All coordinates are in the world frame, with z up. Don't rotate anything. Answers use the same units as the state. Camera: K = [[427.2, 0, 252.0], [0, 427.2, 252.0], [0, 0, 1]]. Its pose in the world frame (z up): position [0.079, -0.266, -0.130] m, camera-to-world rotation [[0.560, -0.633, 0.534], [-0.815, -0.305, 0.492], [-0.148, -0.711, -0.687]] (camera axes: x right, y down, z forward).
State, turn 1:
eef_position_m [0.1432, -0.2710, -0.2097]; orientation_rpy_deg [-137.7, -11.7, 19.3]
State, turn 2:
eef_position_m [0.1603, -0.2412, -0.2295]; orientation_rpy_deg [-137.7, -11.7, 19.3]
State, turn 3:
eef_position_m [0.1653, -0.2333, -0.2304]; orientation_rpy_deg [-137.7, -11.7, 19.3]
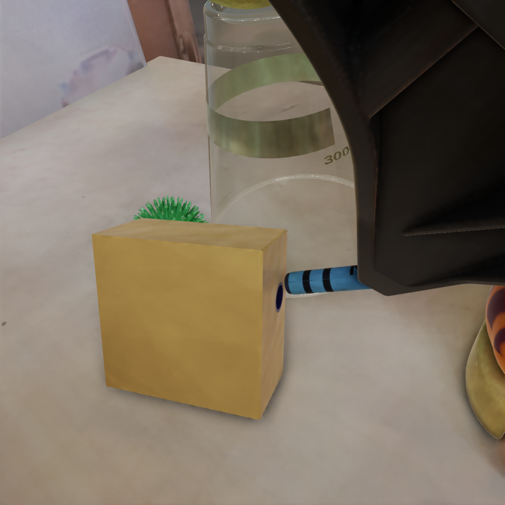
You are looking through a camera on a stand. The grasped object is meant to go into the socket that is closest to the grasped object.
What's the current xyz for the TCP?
[0.1653, -0.2333, -0.2304]

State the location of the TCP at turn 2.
[0.1603, -0.2412, -0.2295]
